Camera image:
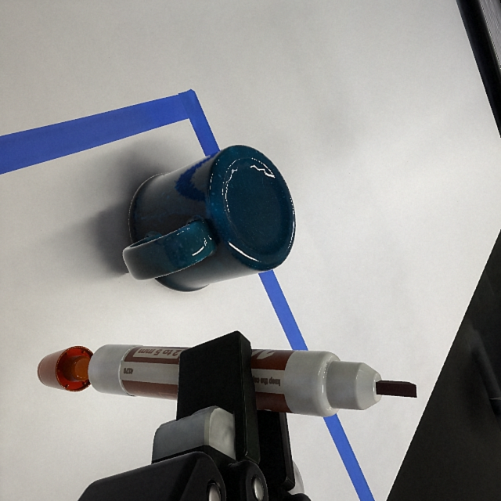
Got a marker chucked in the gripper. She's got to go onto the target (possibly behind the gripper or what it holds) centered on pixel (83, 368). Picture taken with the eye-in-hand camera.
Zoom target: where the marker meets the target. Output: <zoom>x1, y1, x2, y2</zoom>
<zoom>30, 270, 220, 460</zoom>
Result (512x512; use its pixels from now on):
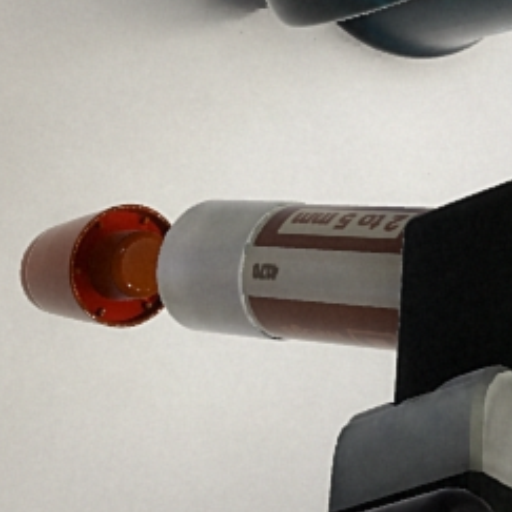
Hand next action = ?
Swing the marker's tail end 5° up in the image and 9° closer to the camera, pivoting on its leading end. Shift the marker 0.6 mm up in the image and 3.1 mm farther from the camera. Then push it straight on.
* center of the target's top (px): (145, 264)
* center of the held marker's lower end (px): (209, 264)
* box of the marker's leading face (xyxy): [155, 199, 258, 331]
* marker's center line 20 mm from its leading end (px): (311, 271)
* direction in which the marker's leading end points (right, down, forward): [-0.83, 0.09, 0.54]
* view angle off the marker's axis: 40°
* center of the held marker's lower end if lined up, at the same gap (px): (229, 258)
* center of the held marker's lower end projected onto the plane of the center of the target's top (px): (126, 269)
